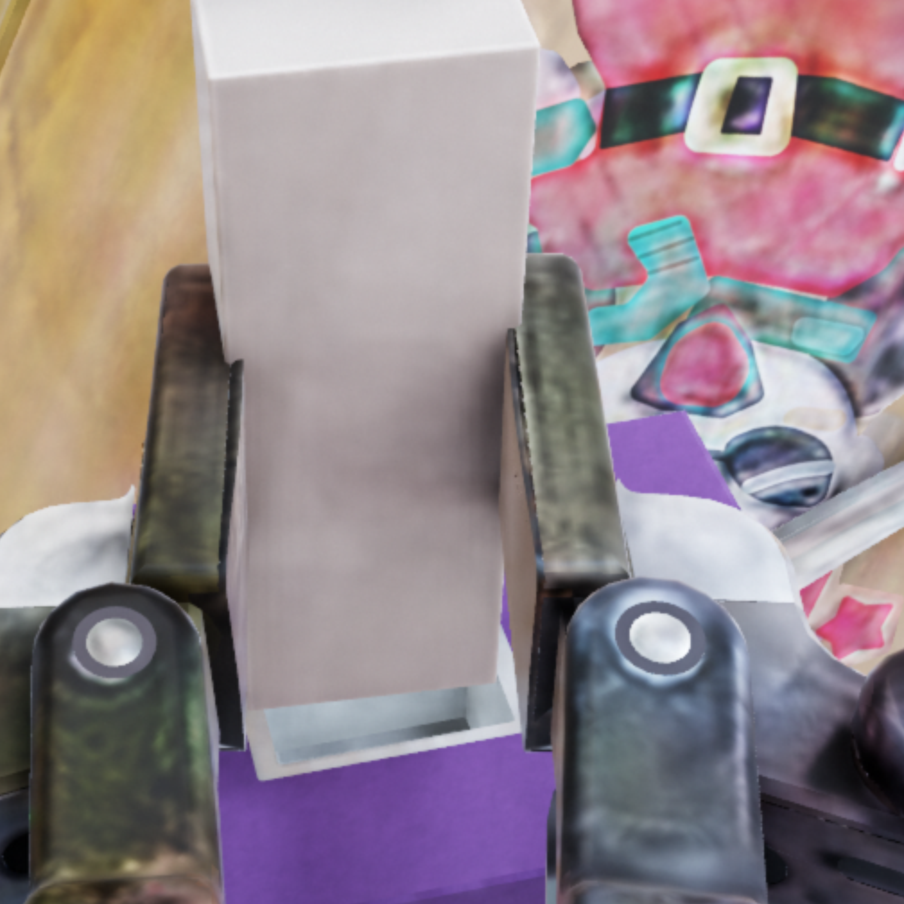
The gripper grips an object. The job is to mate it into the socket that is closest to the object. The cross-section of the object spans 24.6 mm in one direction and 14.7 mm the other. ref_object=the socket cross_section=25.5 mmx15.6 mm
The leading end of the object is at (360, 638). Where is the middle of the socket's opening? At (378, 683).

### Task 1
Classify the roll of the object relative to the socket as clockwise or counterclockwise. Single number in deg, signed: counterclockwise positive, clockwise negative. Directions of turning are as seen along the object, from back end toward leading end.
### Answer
-5
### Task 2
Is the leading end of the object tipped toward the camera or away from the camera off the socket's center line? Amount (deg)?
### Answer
Away, 1 degree
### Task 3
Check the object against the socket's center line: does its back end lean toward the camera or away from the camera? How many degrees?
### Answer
Toward, 1 degree
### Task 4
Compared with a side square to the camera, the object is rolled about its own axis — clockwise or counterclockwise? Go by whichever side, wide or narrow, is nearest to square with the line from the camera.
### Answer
Counterclockwise
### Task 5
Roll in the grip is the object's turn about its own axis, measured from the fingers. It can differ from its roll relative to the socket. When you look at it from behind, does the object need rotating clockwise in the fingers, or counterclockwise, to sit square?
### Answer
clockwise
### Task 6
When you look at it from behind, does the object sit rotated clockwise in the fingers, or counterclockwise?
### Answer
counterclockwise
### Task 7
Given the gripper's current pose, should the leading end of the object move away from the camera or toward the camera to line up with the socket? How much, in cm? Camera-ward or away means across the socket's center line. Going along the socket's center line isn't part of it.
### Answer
Away, 0.59 cm
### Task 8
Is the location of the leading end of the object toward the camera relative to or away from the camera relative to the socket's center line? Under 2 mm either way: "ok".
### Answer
Toward
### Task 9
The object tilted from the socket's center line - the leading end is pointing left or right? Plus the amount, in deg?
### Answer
0 degrees
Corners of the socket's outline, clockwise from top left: (247, 647), (471, 607), (515, 721), (278, 765)
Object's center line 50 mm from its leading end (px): (359, 259)
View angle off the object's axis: 38 degrees
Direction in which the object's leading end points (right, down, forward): [0.06, 0.78, 0.62]
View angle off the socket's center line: 38 degrees
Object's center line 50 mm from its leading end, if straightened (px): (359, 251)
